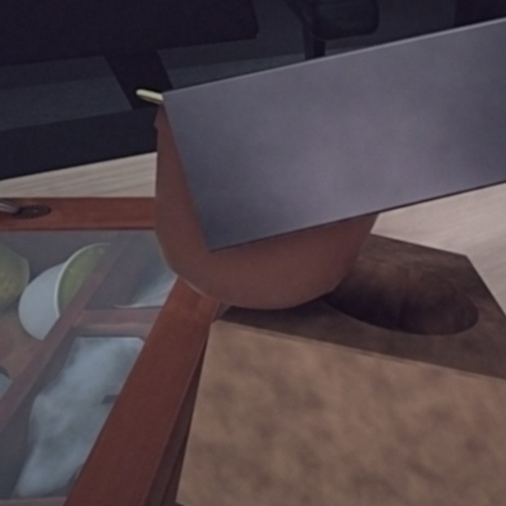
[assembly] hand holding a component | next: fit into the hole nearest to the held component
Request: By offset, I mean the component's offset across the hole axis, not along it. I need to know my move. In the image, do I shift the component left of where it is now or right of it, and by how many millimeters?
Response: Right of it, 34.3 mm

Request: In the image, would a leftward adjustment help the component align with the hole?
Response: No

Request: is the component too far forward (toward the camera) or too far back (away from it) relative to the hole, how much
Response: too far forward, 21.5 mm

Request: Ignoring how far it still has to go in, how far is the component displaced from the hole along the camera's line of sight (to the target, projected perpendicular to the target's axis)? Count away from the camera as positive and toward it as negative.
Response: -21.5 mm

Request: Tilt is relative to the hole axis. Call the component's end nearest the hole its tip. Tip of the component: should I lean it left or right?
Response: Right.

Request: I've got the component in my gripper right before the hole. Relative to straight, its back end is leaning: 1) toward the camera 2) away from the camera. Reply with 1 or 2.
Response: 2
